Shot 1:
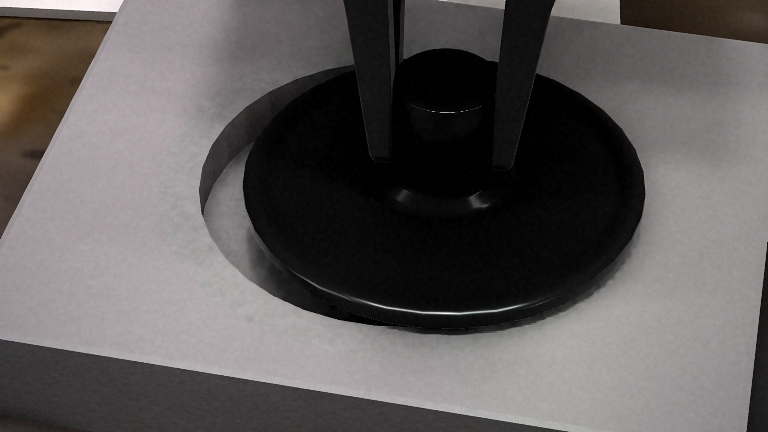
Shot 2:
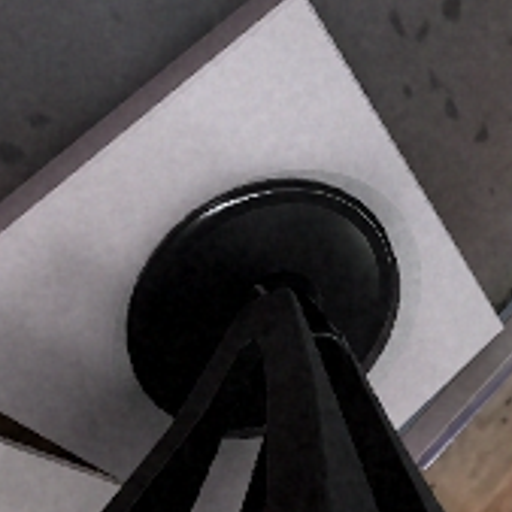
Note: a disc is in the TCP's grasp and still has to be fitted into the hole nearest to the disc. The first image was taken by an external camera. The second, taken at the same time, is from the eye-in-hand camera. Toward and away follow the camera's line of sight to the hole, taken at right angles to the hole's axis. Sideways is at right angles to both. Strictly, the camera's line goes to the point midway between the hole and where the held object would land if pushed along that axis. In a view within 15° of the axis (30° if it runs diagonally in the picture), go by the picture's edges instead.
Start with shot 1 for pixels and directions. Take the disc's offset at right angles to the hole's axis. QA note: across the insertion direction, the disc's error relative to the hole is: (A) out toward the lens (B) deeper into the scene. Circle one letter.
A
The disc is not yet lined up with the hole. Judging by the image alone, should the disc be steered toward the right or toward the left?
Toward the left
